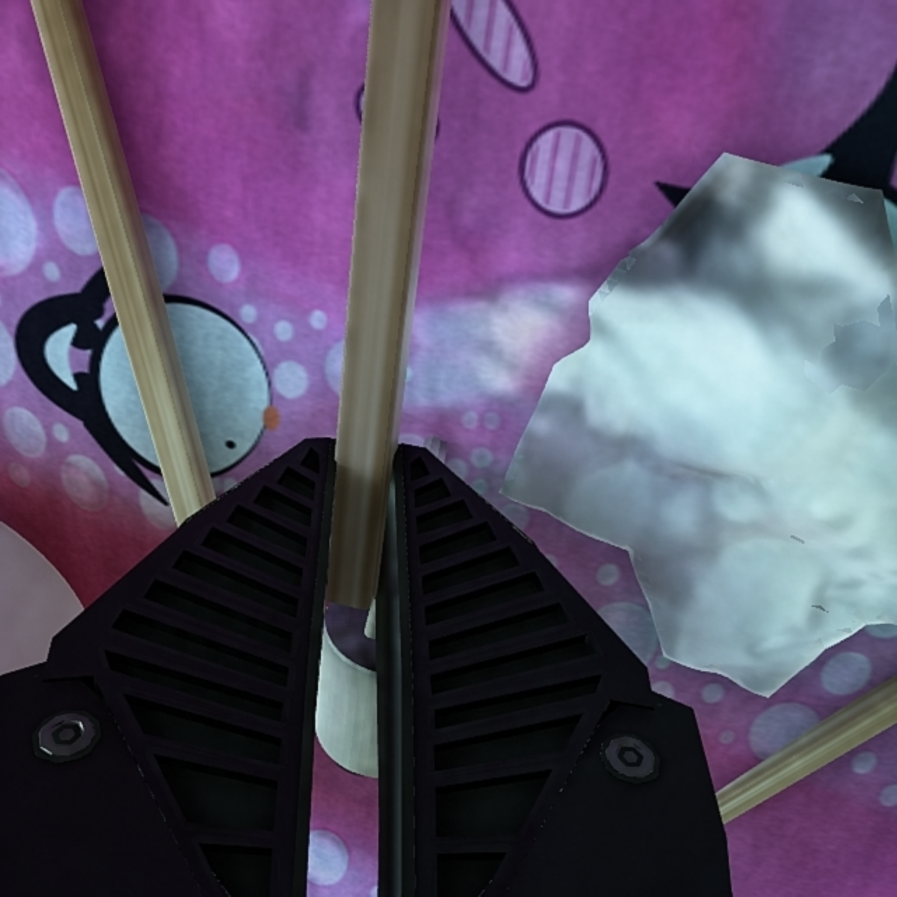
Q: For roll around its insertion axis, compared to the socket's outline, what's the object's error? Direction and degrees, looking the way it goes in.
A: Clockwise 5°
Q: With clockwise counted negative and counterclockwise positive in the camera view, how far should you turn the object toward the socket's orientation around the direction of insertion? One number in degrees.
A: +5°
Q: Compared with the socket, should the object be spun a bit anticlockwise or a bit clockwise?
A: anticlockwise
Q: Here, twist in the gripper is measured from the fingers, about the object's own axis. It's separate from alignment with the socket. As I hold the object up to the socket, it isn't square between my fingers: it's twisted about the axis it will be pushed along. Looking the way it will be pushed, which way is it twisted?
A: Clockwise
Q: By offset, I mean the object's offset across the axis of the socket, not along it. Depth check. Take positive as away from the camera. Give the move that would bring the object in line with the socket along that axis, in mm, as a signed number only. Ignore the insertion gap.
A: -0.9
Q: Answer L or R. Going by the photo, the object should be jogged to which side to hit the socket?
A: R
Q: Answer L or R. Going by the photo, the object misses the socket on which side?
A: L
